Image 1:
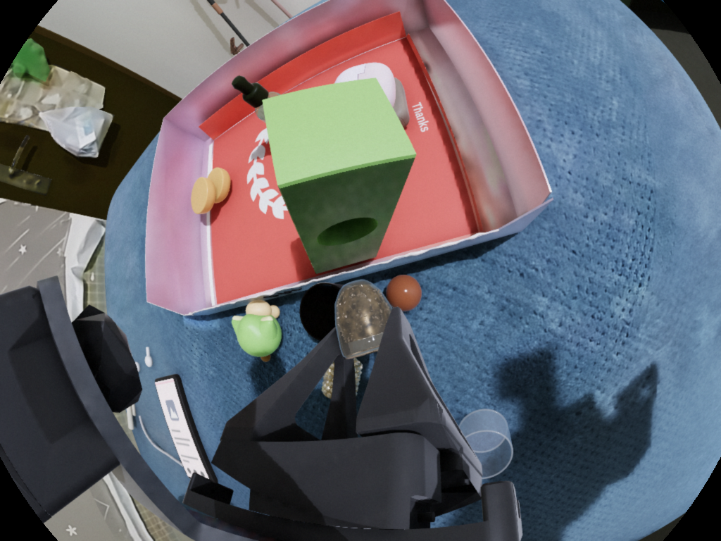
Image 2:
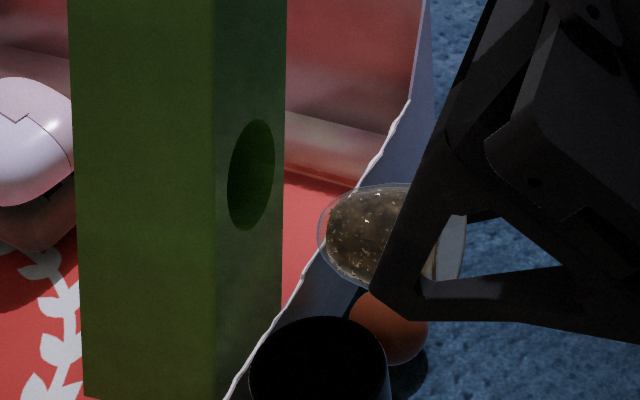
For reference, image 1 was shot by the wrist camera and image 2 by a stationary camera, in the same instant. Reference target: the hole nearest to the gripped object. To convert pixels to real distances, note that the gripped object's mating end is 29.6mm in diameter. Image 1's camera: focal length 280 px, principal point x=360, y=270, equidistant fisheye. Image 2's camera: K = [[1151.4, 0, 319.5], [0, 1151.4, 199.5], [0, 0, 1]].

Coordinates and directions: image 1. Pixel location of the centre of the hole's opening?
x=347, y=232
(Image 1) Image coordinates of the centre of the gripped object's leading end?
x=353, y=283
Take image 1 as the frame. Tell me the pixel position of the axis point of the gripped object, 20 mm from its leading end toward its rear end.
x=365, y=321
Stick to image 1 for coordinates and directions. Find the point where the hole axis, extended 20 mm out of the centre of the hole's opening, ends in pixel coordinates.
x=359, y=271
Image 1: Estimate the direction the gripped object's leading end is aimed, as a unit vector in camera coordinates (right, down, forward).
[-0.29, -0.93, 0.22]
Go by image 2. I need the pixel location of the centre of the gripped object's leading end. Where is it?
x=324, y=229
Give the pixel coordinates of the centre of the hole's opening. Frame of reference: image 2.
x=252, y=175
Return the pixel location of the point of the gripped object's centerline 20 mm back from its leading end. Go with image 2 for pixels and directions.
x=396, y=239
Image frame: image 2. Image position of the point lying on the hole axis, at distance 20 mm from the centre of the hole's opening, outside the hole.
x=320, y=185
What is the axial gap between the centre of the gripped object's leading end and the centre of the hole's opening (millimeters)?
23
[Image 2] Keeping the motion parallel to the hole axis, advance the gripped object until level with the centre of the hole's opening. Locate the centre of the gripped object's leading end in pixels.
x=246, y=216
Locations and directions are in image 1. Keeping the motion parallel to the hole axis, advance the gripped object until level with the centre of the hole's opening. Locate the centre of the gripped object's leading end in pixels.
x=341, y=241
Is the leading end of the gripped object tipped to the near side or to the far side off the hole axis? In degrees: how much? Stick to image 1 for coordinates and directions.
1° to the far side
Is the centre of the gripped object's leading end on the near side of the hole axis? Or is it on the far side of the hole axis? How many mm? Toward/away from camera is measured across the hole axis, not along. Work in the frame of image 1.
10 mm to the far side
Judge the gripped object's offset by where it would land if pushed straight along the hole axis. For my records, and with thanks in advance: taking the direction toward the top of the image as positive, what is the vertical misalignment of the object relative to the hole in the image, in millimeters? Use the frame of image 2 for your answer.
-11 mm
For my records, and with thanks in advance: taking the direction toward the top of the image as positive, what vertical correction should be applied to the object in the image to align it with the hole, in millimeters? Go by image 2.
+11 mm
